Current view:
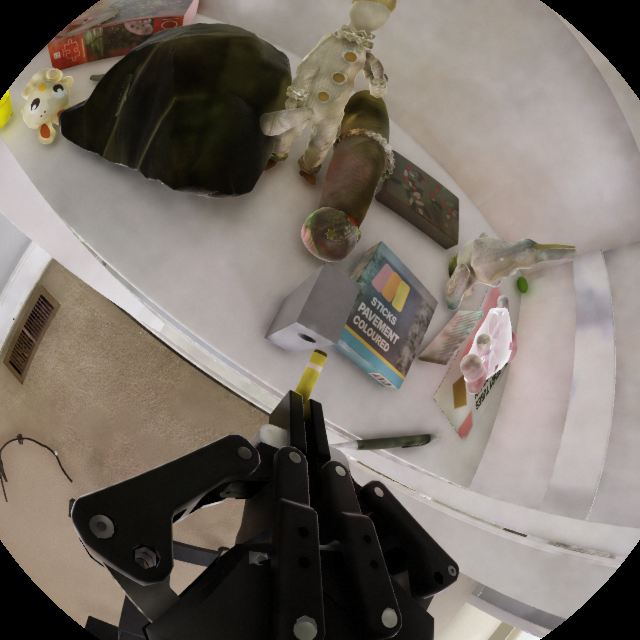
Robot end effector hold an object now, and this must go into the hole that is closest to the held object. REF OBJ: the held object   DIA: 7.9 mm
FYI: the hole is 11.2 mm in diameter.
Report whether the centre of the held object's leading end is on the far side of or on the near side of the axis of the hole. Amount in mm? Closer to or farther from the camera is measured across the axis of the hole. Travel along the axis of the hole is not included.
Can't tell exactly from this view: somewhere between 5.0 mm to the near side and 5.0 mm to the far side. A closer look or another angle would help.
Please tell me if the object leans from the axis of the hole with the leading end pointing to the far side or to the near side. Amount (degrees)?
0°
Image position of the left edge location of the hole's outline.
(297, 333)
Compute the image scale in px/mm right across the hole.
1.8
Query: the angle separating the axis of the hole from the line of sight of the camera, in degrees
76°
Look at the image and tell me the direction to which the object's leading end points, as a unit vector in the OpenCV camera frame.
[0.40, -0.86, 0.31]
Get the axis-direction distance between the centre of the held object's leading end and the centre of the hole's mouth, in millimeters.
4.5 mm
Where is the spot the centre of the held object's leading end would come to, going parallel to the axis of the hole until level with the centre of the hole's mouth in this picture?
(324, 344)
